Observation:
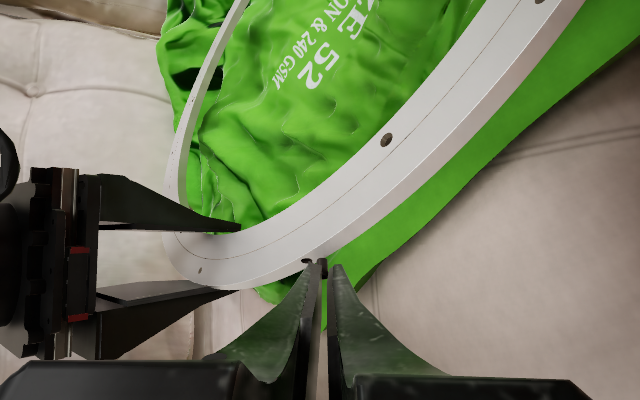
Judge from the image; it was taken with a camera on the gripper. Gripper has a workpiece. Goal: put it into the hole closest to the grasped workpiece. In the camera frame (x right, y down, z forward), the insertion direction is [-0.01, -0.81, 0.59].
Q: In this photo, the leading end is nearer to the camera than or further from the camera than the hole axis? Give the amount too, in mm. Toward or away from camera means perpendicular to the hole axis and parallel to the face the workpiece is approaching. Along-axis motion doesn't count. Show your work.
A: Leading end at [322, 260], hole at [306, 260]
Gap along the axis ≈ 1.8 mm
Pushed straight in, it lands at [321, 256]
Its miss has a component of 4.4 px nearer to the camera
Scale that way ≈ 1.24 px/mm
Offset = 4.4 / 1.24 = 3.5 mm
So: Nearer, 3.5 mm
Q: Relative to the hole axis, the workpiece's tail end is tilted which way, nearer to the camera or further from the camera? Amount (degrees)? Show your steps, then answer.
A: If it were straight, the workpiece would be seen about 62° from end-on
It's seen about 57° from end-on
Its tail end leans 62 - 57 = 5° nearer to the camera, so its leading end points further from the camera
So: Nearer, 5 deg
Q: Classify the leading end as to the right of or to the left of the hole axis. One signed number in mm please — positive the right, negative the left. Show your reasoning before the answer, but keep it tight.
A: Leading end at [322, 260], hole at [306, 260]
Gap along the axis ≈ 1.8 mm
Pushed straight in, it lands at [321, 256]
Its miss has a component of 15.2 px to the right
Scale that way ≈ 2.61 px/mm
Offset = 15.2 / 2.61 = 5.8 mm
So: 5.8
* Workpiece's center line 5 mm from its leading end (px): [322, 272]
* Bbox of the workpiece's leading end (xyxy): [316, 257, 327, 263]
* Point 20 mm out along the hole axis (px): [306, 310]
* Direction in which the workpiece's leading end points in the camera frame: [-0.02, -0.75, 0.67]
